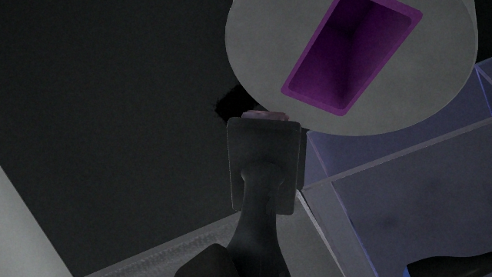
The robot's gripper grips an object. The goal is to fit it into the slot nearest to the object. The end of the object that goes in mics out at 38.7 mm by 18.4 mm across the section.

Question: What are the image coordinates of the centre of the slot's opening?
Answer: (344, 57)
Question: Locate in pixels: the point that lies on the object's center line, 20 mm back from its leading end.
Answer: (258, 210)
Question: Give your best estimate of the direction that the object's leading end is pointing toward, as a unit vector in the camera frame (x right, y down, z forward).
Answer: [0.12, -0.75, 0.65]
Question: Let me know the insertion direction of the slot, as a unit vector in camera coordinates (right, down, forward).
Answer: [0.20, -0.76, 0.62]
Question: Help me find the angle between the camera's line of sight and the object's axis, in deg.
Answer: 51
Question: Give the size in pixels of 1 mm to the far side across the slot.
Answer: 2.7
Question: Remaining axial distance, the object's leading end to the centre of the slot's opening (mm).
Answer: 23.6 mm
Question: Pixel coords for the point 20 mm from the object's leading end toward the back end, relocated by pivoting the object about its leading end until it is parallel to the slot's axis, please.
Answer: (252, 211)
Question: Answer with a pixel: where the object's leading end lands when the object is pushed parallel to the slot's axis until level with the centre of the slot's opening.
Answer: (279, 92)
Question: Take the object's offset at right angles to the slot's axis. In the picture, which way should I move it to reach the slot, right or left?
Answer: right
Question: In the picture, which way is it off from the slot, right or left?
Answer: left
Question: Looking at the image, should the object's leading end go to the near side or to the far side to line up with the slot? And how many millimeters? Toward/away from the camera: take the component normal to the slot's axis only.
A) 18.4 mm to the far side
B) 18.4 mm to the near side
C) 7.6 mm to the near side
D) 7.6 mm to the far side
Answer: B
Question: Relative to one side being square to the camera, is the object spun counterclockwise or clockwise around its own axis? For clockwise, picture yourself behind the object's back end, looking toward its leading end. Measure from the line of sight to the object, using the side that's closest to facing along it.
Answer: counterclockwise
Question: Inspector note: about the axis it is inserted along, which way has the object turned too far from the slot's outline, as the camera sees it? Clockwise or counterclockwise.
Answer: counterclockwise
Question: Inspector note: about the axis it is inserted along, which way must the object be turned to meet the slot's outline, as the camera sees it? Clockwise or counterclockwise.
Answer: clockwise
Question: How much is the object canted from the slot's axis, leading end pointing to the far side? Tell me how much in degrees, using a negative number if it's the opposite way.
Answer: 2
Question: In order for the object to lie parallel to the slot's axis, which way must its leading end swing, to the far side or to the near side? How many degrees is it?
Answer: 2 deg to the near side
